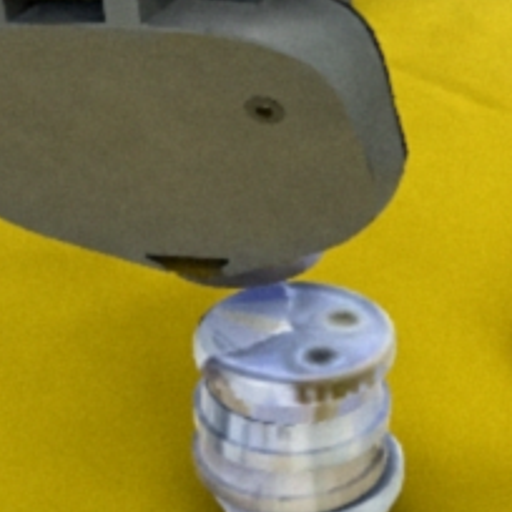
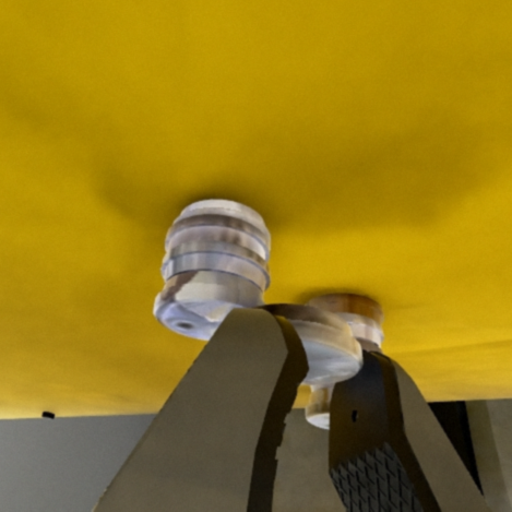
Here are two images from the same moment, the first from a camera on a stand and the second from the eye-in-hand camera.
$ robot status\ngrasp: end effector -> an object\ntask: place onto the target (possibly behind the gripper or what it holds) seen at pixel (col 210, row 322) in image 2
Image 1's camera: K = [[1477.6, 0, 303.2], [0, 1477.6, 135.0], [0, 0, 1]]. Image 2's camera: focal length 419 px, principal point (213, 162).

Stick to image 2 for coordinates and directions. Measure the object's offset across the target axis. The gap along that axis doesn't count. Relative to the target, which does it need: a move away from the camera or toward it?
away
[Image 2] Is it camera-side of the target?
Yes.
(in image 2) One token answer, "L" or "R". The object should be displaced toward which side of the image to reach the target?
L
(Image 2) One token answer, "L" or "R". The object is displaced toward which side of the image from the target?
R
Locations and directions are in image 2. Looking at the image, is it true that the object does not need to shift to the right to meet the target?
Yes
